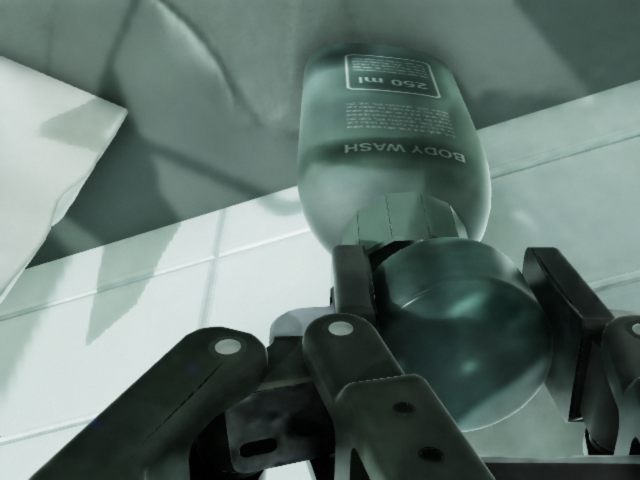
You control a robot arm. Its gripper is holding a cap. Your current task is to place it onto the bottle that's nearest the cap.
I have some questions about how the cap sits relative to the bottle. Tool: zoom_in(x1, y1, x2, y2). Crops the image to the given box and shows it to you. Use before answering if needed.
zoom_in(310, 130, 640, 460)
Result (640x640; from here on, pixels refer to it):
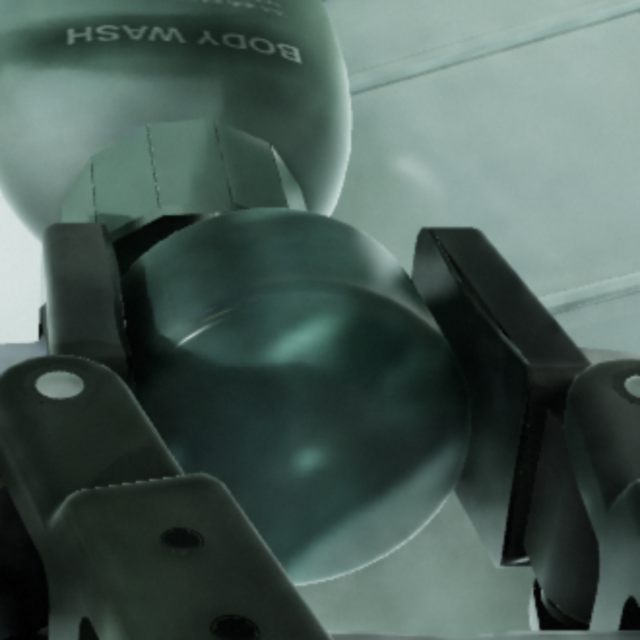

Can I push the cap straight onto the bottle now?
No. Swing the cap's back end 3° left and 11° farther from the camera, pivoting on its leading end. Move the cap 6.5 mm left and 2.5 mm farther from the camera. Then slide it straight on.
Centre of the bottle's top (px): [195, 311]
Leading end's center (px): [257, 343]
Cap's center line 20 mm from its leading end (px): [291, 433]
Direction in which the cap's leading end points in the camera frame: [-0.02, -0.38, 0.92]
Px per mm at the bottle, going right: 8.1
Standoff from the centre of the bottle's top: 11.3 mm
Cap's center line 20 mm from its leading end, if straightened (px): [285, 463]
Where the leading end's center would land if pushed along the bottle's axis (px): [243, 285]
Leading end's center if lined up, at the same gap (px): [206, 369]
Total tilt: 11°
